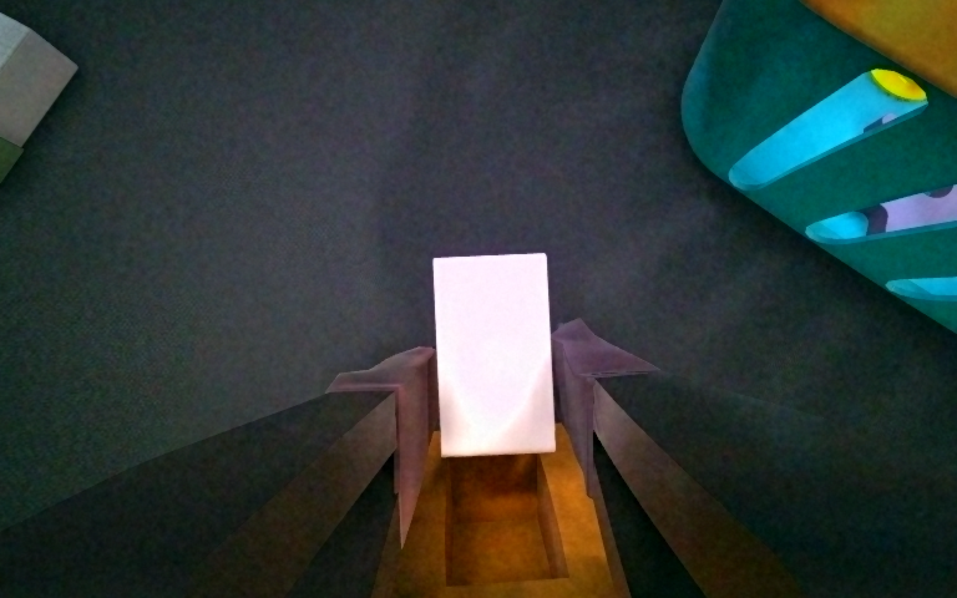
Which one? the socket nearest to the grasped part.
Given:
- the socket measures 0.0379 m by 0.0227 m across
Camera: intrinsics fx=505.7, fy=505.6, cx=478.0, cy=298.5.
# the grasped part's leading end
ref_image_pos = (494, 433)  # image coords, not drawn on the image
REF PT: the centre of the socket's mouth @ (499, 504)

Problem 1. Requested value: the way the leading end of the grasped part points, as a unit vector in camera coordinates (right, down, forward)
[0.04, 1.00, -0.03]
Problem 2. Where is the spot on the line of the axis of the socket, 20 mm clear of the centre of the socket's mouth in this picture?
(495, 424)
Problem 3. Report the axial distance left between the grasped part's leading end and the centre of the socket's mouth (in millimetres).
11.7
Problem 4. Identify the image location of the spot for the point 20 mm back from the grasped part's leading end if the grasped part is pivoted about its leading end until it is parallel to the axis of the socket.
(491, 351)
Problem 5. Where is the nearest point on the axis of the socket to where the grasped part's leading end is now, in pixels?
(497, 459)
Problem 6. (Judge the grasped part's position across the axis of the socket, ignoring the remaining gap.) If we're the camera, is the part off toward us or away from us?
away from us
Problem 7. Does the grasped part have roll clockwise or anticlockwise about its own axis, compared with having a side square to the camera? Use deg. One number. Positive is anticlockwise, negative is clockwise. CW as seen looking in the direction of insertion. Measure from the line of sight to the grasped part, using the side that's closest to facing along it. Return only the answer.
+2
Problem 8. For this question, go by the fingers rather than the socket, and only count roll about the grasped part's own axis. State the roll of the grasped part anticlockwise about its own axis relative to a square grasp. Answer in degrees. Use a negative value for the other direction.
+4
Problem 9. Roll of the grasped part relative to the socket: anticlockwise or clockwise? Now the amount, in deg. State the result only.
1 degree clockwise
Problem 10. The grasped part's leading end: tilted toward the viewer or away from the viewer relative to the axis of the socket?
toward
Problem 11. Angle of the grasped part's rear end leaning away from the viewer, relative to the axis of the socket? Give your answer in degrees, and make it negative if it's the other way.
+22
